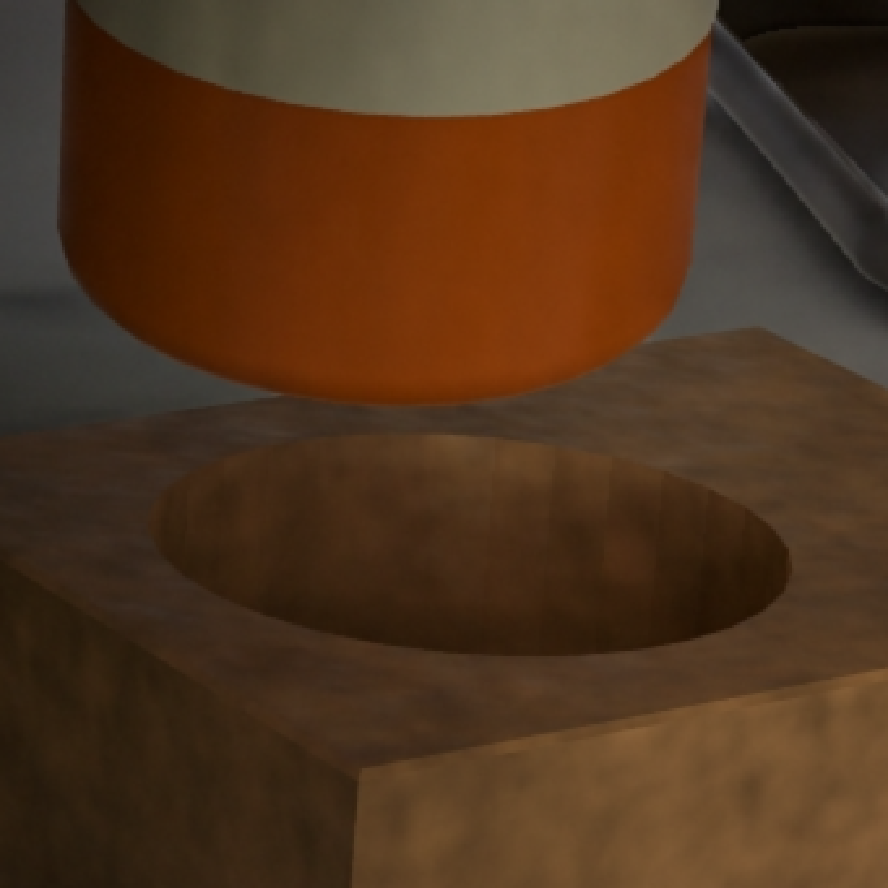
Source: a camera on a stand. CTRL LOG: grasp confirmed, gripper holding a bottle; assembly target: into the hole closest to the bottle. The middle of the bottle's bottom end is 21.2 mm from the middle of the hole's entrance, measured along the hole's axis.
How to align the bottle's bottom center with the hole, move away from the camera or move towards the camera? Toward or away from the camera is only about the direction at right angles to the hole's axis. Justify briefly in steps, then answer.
Bottom at (373, 277), hole at (471, 539)
Gap along the axis ≈ 21.2 mm
Pushed straight in, it lands at (354, 538)
Its miss has a component of 7.7 px towards the camera
Scale that way ≈ 4.37 px/mm
Offset = 7.7 / 4.37 = 1.8 mm
Answer: away
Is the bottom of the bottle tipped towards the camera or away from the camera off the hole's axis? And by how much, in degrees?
9 degrees away
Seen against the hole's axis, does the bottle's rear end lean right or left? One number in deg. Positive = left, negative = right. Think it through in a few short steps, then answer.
Bottom at (373, 277)
20 mm back along its center line: (388, 38)
If it were straight, that would be at (391, 24)
The difference has a component of 1.9 px left
At about 13.41 px/mm, that's 1.9 / 13.41 = 0.1 mm
Its rear end leans asin(0.1 / 20) = 0° that way
Answer: 0
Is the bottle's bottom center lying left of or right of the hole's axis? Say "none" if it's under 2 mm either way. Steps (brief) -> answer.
Bottom at (373, 277), hole at (471, 539)
Gap along the axis ≈ 21.2 mm
Pushed straight in, it lands at (354, 538)
Its miss has a component of 117.0 px left
Scale that way ≈ 12.96 px/mm
Offset = 117.0 / 12.96 = 9.0 mm
Answer: left
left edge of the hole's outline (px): (148, 515)
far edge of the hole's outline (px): (476, 436)
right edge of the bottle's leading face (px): (673, 299)
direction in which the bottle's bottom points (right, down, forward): [-0.09, 0.88, 0.47]
